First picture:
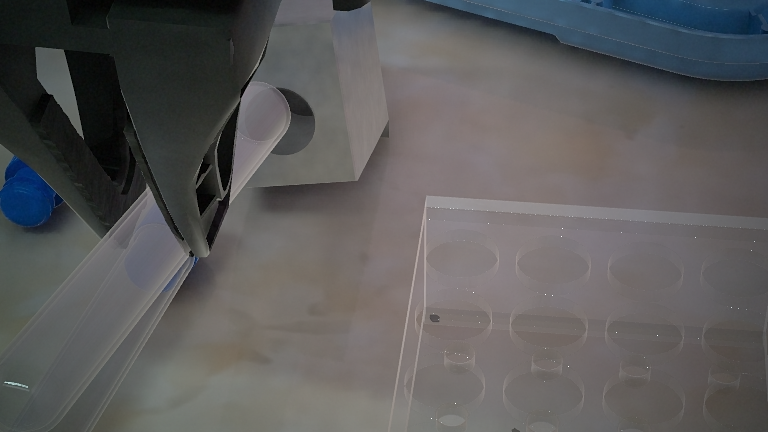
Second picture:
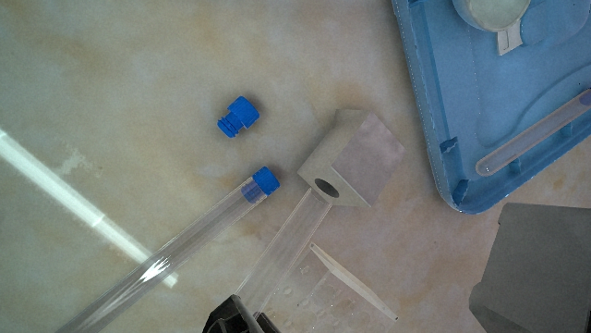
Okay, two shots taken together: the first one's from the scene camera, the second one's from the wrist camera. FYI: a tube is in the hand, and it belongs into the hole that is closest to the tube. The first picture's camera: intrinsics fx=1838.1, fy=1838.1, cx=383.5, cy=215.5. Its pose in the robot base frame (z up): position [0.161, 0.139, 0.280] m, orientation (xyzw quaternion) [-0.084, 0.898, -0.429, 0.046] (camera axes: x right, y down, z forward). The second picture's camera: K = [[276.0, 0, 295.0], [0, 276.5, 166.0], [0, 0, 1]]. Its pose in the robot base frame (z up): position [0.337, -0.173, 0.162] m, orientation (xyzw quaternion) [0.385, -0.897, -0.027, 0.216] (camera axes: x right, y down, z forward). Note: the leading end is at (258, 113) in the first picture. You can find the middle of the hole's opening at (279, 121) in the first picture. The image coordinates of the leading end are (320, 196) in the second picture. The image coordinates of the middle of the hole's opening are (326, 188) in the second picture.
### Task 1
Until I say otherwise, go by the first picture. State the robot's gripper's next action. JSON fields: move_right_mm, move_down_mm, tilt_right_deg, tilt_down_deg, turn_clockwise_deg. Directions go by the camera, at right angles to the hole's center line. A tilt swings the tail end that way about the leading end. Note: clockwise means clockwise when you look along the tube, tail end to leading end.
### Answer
{"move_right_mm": 3.0, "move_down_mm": 4.9, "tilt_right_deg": 0, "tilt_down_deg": 3, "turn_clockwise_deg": 0}
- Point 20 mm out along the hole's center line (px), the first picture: (258, 154)
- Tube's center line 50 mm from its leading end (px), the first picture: (195, 188)
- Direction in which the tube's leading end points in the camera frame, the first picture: [0.19, -0.36, 0.91]
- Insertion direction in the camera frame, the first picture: [0.19, -0.41, 0.89]
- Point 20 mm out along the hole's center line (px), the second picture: (306, 216)
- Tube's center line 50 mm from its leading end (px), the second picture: (264, 278)
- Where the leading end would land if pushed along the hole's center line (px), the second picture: (328, 185)
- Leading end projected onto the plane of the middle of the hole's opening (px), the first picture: (266, 100)
